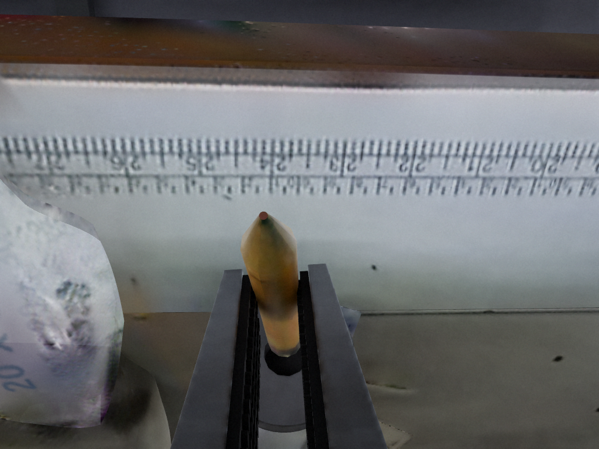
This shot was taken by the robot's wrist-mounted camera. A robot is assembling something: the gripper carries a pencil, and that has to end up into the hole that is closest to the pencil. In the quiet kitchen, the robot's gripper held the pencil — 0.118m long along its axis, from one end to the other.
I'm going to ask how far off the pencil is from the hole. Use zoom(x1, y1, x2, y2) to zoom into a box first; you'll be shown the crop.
zoom(200, 290, 330, 420)
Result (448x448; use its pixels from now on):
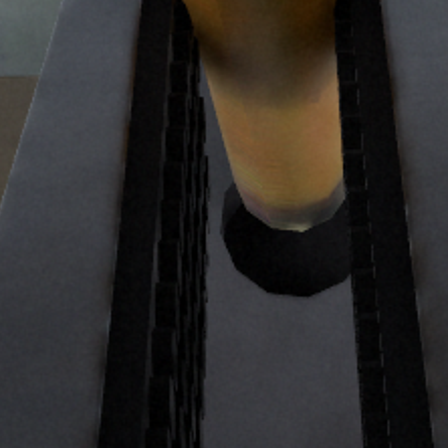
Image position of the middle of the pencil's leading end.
(293, 173)
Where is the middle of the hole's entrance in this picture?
(296, 220)
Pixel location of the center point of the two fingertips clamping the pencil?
(269, 79)
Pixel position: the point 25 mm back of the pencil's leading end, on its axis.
(285, 125)
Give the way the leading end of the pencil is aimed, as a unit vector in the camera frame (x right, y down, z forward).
[0.01, 0.35, 0.94]
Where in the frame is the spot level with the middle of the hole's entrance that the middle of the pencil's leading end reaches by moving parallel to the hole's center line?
(291, 197)
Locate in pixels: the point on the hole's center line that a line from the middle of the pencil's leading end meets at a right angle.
(299, 198)
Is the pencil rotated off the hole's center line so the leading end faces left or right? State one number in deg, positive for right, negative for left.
3.2
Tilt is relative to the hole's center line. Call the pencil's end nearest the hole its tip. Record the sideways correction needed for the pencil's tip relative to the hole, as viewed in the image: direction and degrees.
Left, 3.2°
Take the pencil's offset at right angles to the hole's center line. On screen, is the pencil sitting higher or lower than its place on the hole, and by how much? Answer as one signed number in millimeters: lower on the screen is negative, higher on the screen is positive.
+2.4 mm
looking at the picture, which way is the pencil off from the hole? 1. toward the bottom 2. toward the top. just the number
2
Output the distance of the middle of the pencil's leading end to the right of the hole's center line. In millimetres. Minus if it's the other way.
-0.5
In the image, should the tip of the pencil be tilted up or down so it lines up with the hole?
down
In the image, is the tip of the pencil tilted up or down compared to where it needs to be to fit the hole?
up
